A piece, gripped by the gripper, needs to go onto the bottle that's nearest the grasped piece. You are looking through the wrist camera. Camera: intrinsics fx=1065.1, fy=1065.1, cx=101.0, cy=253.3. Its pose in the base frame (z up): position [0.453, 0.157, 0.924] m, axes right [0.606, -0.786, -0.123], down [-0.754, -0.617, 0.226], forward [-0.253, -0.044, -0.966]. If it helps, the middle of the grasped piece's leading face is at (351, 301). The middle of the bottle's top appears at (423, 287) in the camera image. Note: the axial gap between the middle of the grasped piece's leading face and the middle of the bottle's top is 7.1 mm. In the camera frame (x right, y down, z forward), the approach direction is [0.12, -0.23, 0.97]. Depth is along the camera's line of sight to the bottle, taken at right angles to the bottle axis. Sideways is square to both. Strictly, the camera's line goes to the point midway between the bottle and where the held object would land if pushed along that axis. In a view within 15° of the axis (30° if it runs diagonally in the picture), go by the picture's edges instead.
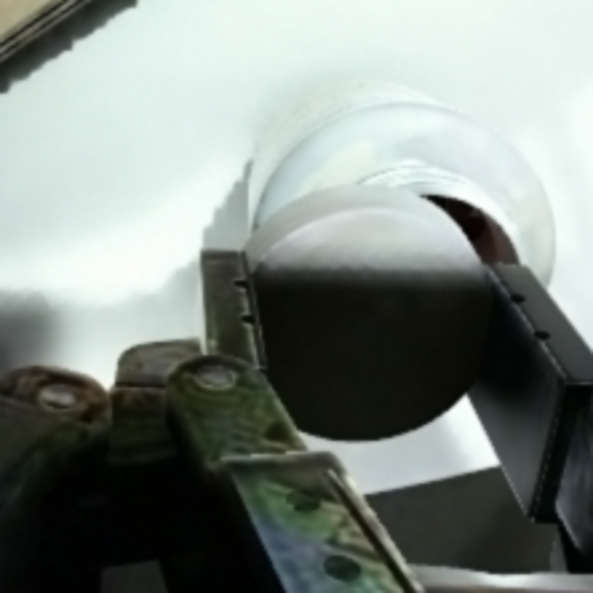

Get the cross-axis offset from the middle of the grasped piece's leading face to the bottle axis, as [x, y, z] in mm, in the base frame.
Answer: [8.0, -9.2, 0.0]
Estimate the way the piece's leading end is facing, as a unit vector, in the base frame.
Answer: [0.09, 0.17, -0.98]
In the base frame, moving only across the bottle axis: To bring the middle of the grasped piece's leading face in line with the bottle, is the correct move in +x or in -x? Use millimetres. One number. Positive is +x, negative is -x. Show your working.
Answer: Move right ≈ 11.0 mm, along [0.92, -0.39, 0.00]
Move away from the camera ≈ 5.3 mm, along [-0.39, -0.92, 0.00]
x: 11.0 × 0.92 + 5.3 × -0.39 = 8.1 mm
Answer: 8.1
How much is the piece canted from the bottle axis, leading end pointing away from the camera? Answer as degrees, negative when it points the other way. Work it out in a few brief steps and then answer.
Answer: Leading end at (351, 301)
10 mm back along its center line: (363, 330)
If it were straight, that would be at (358, 318)
The difference has a component of 12.4 px away from the camera
At about 6.41 px/mm, that's 12.4 / 6.41 = 1.9 mm
Its rear end leans asin(1.9 / 10) = 11° that way, so its leading end points toward the camera
Answer: -11
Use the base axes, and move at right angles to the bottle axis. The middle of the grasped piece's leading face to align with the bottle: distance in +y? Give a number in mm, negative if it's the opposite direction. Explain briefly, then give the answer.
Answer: Move right ≈ 11.0 mm, along [0.92, -0.39, 0.00]
Move away from the camera ≈ 5.3 mm, along [-0.39, -0.92, 0.00]
y: 11.0 × -0.39 + 5.3 × -0.92 = -9.2 mm
Answer: -9.2
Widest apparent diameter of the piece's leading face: 256 px
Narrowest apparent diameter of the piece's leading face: 222 px
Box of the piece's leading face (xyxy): [226, 183, 479, 408]
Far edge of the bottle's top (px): (469, 377)
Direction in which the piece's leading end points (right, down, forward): [0.04, -0.40, 0.92]
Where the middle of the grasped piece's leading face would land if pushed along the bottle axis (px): (347, 289)
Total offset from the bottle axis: 12.2 mm
